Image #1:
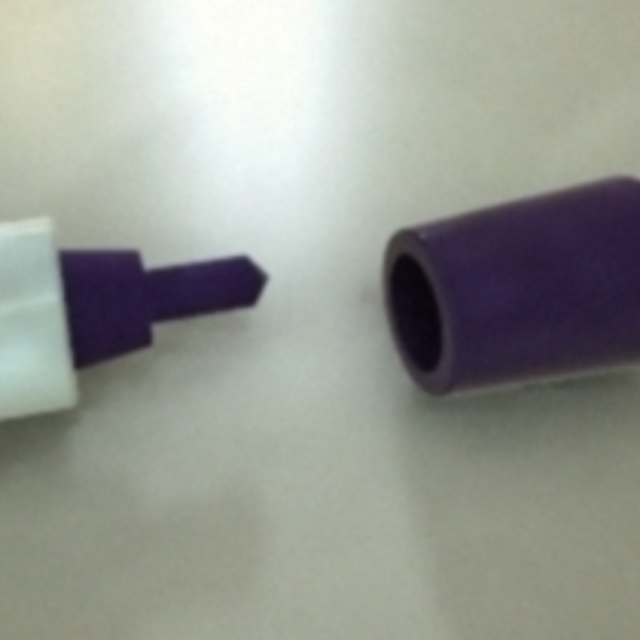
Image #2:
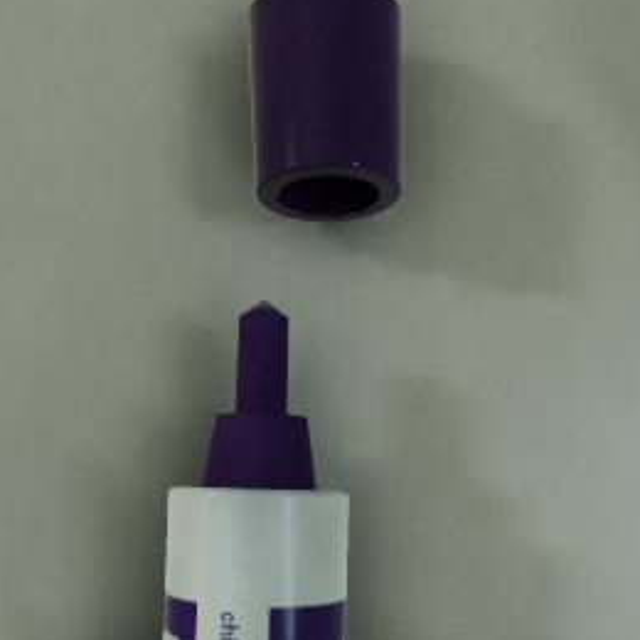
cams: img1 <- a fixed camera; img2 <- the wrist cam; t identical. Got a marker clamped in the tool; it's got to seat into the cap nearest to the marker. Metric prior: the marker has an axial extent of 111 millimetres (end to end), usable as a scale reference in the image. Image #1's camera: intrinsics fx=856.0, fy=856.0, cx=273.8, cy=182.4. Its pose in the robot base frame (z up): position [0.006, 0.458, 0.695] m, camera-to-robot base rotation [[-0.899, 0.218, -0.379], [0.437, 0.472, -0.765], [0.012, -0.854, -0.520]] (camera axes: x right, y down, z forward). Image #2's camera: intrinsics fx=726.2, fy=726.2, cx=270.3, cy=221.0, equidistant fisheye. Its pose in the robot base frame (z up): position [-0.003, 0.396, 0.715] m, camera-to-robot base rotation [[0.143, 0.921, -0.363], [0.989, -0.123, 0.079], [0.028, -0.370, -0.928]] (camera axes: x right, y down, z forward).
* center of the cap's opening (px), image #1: (414, 312)
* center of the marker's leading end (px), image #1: (269, 277)
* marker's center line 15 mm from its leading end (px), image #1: (110, 302)
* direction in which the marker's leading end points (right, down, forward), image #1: [0.96, -0.13, 0.25]
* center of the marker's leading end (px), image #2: (264, 299)
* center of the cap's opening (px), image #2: (328, 197)
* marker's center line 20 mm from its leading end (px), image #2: (258, 501)
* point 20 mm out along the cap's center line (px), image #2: (331, 381)
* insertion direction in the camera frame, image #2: [0.01, -0.93, 0.36]
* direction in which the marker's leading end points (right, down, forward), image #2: [0.03, -0.92, 0.38]
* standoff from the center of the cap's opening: 12 mm
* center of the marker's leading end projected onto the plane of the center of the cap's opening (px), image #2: (266, 188)
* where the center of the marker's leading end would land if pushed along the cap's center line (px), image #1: (386, 255)

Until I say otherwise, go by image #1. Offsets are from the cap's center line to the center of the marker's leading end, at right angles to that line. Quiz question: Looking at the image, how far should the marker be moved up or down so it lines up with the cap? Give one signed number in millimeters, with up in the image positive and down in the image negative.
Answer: -6 mm

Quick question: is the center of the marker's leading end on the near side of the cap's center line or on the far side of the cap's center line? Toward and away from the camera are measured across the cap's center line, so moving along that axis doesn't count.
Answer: far side

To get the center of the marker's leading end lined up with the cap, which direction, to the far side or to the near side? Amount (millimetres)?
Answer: near side, 4 mm

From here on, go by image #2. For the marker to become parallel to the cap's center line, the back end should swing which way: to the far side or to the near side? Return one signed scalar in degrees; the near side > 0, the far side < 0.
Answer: -1

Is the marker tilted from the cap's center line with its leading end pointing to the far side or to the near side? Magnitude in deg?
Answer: far side, 1°
